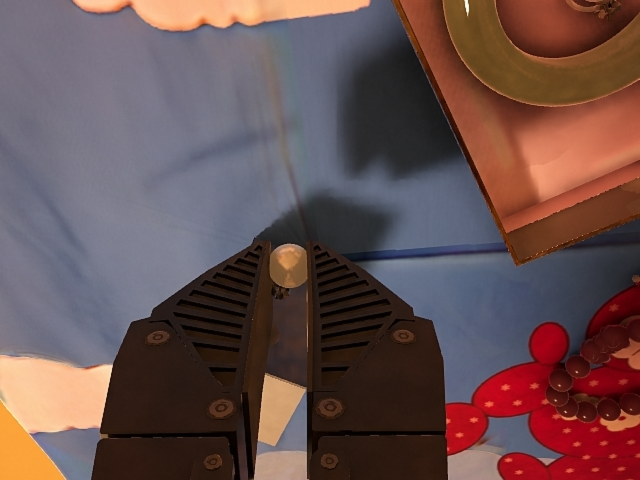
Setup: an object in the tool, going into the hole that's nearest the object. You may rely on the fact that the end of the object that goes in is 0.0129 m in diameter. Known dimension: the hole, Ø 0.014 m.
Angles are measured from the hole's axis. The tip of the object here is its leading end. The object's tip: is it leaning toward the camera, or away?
away
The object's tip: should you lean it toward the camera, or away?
toward
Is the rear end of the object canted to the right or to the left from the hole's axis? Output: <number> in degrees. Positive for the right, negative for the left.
-0.7
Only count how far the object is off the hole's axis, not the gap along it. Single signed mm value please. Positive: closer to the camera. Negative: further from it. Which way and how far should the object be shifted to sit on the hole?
-4
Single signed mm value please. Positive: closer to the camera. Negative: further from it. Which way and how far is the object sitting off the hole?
4
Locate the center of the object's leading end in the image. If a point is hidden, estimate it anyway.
(276, 298)
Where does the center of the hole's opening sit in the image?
(260, 330)
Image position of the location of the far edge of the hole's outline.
(266, 318)
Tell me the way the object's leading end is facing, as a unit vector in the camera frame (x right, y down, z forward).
[-0.33, 0.74, 0.59]
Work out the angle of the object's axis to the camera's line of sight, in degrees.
45.8 degrees
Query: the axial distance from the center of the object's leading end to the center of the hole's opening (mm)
19 mm
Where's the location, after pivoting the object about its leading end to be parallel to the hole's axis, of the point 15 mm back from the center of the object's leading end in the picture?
(291, 263)
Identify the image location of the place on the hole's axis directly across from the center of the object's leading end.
(278, 290)
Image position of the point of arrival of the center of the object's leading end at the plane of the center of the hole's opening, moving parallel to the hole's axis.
(258, 338)
